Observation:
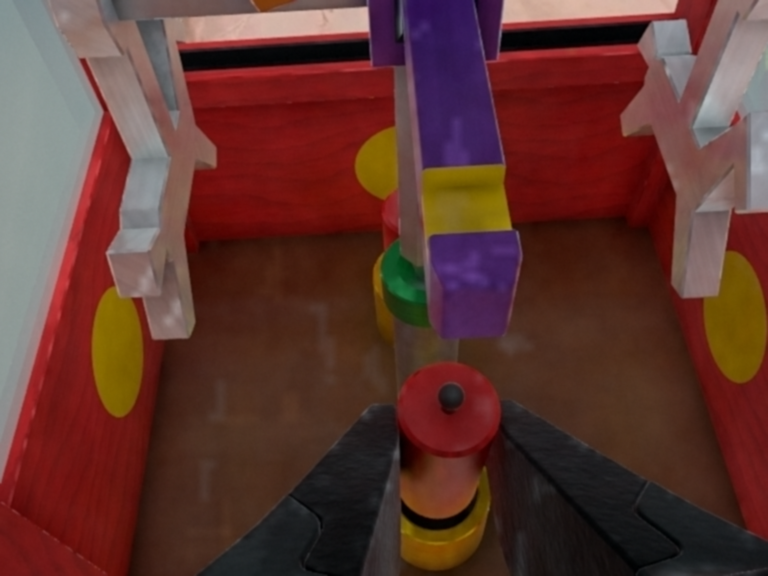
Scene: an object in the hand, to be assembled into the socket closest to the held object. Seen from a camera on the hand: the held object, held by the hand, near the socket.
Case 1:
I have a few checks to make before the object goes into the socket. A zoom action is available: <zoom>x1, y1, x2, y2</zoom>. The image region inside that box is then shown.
<zoom>250, 276, 550, 576</zoom>
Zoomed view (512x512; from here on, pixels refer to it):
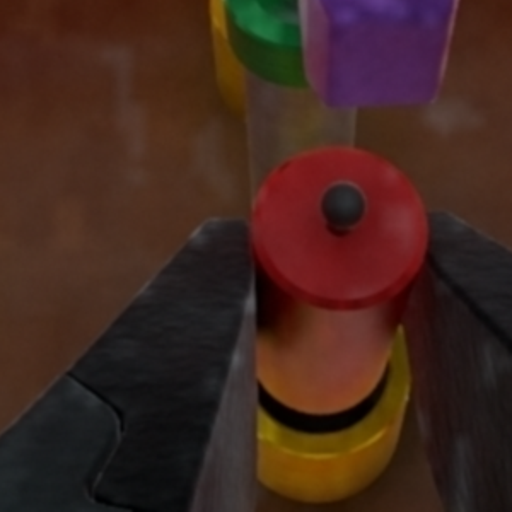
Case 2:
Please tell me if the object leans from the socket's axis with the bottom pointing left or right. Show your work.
Bottom at (317, 345)
30 mm back along its center line: (338, 232)
If it were straight, that would be at (322, 213)
The difference has a component of 16.0 px right
At about 12.39 px/mm, that's 16.0 / 12.39 = 1.3 mm
Its tail end leans asin(1.3 / 30) = 2° that way, so its bottom points left
Answer: left
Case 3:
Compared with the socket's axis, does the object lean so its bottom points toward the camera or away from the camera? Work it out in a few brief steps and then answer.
Bottom at (317, 345)
30 mm back along its center line: (338, 232)
If it were straight, that would be at (322, 213)
The difference has a component of 17.3 px toward the camera
At about 11.27 px/mm, that's 17.3 / 11.27 = 1.5 mm
Its tail end leans asin(1.5 / 30) = 3° that way, so its bottom points away from the camera
Answer: away
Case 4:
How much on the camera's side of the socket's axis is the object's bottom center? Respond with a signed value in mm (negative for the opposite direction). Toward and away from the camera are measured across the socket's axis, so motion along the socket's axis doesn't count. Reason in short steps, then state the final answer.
Bottom at (317, 345), socket at (316, 361)
Gap along the axis ≈ 6.4 mm
Pushed straight in, it lands at (316, 366)
Its miss has a component of 5.7 px toward the camera
Scale that way ≈ 9.24 px/mm
Offset = 5.7 / 9.24 = 0.6 mm
Answer: 0.6
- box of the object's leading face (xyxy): [248, 279, 386, 415]
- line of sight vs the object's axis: 17°
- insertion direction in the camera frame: [0.04, 0.57, 0.82]
